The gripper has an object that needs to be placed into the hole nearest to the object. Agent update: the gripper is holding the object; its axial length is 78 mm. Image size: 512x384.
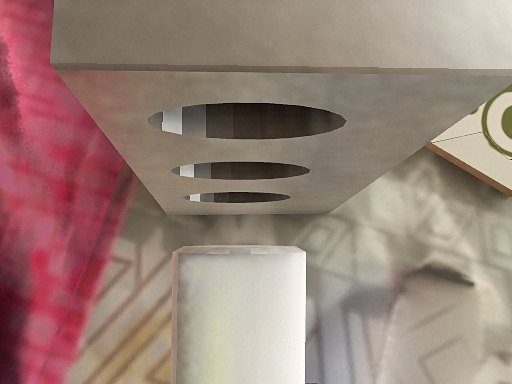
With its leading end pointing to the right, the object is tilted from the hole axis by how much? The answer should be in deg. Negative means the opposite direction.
1
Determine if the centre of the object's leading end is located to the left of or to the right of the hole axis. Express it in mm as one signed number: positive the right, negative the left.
-0.4
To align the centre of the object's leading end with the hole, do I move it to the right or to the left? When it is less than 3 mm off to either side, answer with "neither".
neither
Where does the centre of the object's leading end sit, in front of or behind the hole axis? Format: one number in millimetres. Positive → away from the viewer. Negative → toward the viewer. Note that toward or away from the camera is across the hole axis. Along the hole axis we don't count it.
2.4
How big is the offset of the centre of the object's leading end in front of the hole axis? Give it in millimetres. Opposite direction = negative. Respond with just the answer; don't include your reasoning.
-2.4
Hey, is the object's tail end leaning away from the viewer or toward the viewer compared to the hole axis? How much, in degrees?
10° away
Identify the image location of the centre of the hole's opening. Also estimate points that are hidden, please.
(241, 171)
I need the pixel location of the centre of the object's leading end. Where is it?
(240, 245)
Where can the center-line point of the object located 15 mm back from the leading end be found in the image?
(239, 324)
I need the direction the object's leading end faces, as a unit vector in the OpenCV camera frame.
[0.01, -1.00, 0.02]
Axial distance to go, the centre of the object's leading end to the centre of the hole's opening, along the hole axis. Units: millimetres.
13.8 mm
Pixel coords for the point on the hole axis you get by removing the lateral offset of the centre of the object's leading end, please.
(242, 243)
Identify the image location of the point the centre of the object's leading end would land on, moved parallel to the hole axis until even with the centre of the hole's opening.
(239, 174)
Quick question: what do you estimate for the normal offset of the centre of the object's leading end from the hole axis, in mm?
2.4
